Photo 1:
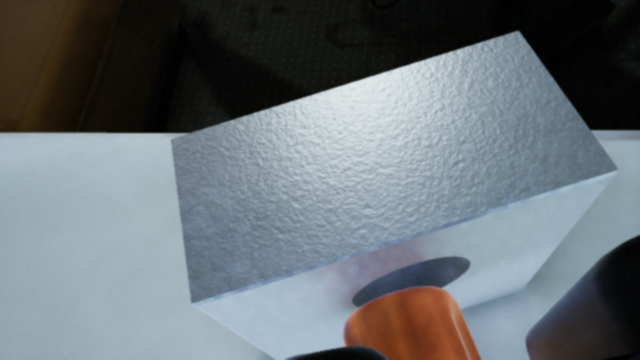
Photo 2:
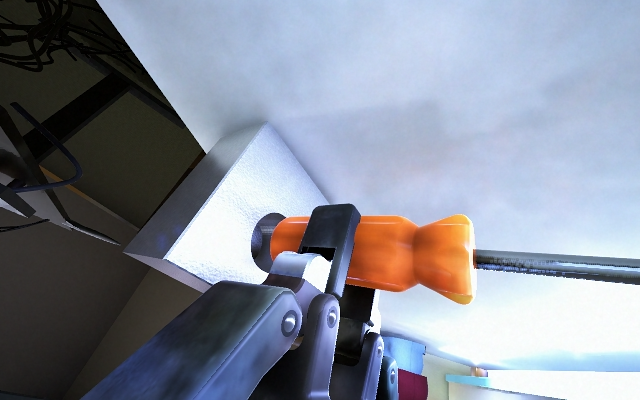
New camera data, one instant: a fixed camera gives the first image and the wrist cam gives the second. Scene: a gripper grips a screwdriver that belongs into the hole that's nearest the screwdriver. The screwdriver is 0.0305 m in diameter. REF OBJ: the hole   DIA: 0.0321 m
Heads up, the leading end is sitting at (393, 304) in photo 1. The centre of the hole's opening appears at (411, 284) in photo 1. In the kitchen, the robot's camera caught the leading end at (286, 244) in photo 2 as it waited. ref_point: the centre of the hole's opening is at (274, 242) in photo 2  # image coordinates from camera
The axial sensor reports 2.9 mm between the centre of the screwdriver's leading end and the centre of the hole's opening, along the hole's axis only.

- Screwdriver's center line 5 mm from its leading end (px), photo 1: (400, 323)
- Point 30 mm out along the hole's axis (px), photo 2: (320, 244)
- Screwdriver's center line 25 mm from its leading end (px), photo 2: (324, 247)
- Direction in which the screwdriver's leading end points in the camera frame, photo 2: [-0.81, 0.05, 0.58]
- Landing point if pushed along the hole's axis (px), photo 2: (283, 243)
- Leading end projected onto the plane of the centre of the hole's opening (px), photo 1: (389, 293)
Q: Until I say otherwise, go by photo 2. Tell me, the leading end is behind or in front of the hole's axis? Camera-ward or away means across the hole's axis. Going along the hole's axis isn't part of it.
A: Behind
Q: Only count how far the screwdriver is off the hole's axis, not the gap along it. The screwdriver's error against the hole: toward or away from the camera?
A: Away
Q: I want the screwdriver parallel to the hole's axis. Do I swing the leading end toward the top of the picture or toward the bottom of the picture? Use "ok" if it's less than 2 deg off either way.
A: ok
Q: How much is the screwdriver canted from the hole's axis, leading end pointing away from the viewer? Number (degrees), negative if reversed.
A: 0
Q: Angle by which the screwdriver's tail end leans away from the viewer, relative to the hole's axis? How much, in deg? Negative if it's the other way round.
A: 0
